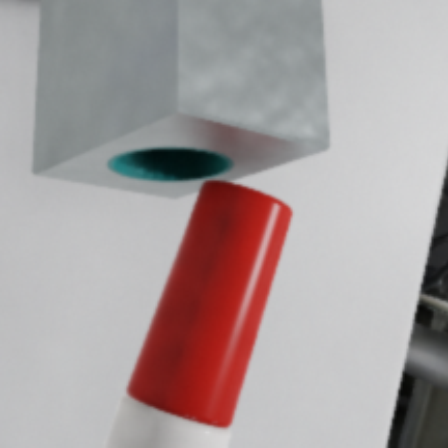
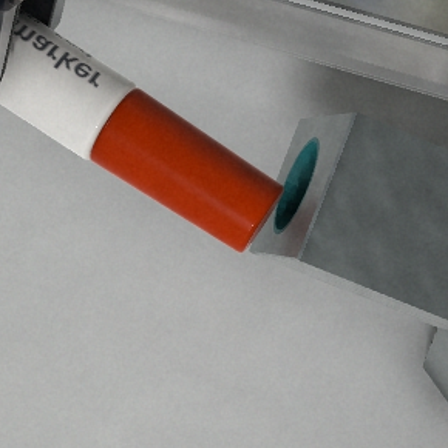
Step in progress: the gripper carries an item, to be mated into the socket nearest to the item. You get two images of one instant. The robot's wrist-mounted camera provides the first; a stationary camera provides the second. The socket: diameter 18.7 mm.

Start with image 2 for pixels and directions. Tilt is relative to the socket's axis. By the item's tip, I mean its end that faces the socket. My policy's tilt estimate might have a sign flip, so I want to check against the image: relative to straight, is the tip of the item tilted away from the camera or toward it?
The tip is tilted toward the camera.
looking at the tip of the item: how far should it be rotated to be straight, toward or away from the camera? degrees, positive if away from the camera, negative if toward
+17°
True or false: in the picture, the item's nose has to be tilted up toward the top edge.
True
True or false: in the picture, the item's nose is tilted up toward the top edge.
False
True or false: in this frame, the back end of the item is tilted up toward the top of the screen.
True
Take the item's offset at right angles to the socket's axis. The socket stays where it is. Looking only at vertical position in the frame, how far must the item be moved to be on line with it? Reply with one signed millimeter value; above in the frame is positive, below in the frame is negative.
+9 mm
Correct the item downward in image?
No
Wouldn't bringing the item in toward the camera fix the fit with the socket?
No
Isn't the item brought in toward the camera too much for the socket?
Yes
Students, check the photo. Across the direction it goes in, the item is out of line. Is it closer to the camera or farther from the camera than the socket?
Closer
